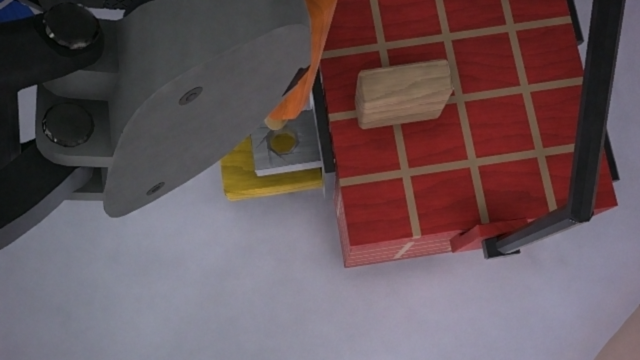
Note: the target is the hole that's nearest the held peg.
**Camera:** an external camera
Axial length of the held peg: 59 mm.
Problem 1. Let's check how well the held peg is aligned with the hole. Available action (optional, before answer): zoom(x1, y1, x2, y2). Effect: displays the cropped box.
zoom(230, 70, 330, 170)
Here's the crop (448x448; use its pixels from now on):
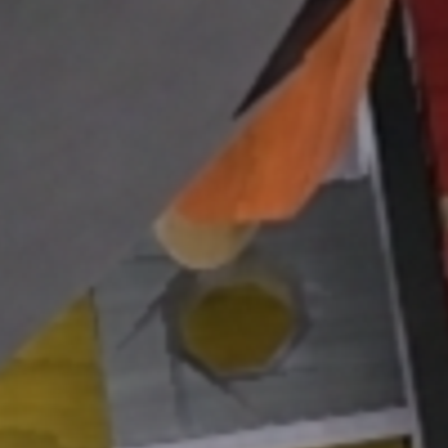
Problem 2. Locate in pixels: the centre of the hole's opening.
(234, 312)
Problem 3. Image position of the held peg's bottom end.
(198, 247)
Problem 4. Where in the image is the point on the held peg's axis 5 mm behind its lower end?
(206, 208)
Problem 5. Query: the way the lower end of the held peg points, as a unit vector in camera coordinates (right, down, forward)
[-0.16, 0.37, 0.91]
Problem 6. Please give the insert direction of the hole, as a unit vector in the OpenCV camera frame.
[0.01, 0.22, 0.98]
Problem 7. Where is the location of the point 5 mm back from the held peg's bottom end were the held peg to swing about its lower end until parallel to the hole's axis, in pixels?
(191, 221)
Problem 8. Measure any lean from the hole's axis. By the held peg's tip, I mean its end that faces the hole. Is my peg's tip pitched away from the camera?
No.
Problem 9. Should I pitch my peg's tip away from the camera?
Yes.
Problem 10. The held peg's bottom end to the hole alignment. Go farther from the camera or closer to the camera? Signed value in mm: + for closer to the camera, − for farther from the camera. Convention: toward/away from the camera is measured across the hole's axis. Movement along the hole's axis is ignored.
+1.2
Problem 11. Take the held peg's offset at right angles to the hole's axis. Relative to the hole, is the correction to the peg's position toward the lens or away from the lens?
Toward the lens
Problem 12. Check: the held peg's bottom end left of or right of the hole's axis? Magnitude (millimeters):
Left, 1.3 mm
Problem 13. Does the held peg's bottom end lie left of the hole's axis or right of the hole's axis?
Left
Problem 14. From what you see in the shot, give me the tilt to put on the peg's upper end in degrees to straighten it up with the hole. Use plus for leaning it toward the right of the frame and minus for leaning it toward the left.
-11°
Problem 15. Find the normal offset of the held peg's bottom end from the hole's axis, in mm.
1.8 mm
